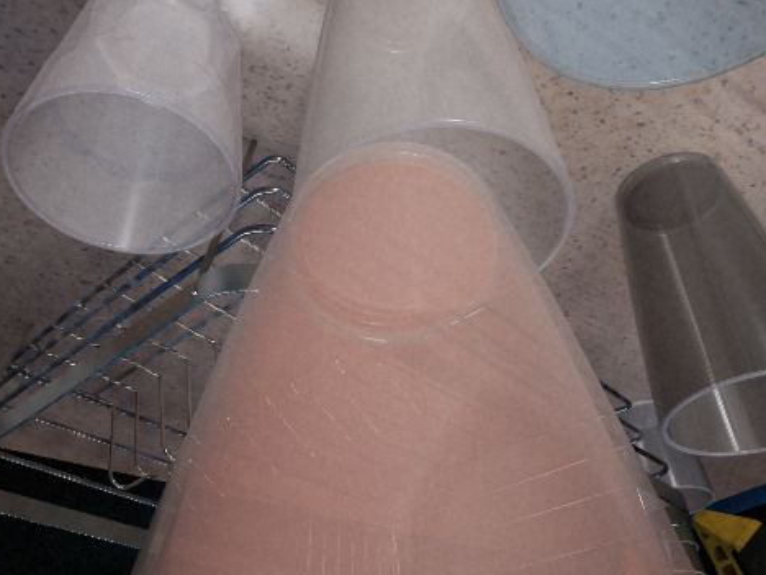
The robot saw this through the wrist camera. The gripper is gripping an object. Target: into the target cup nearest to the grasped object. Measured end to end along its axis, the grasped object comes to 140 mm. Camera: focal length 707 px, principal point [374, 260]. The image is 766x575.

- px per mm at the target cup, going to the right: 3.4
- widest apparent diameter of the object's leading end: 217 px
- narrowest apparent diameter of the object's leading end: 185 px
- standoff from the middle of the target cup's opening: 12.0 mm
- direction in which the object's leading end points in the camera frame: [0.00, -0.55, 0.83]
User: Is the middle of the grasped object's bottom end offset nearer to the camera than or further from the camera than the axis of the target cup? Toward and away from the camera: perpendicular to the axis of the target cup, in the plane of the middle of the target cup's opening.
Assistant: nearer
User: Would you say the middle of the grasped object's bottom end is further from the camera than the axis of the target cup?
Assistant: no
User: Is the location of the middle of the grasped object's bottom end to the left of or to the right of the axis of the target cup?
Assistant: left
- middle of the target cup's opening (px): [431, 232]
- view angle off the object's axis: 31.8 degrees
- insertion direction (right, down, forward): [-0.03, -0.78, 0.63]
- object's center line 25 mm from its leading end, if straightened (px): [396, 314]
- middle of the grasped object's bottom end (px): [392, 238]
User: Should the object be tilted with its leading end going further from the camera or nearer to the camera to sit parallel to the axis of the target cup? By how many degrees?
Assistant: 17.4 degrees nearer
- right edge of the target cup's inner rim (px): [567, 221]
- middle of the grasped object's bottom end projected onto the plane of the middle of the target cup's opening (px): [390, 206]
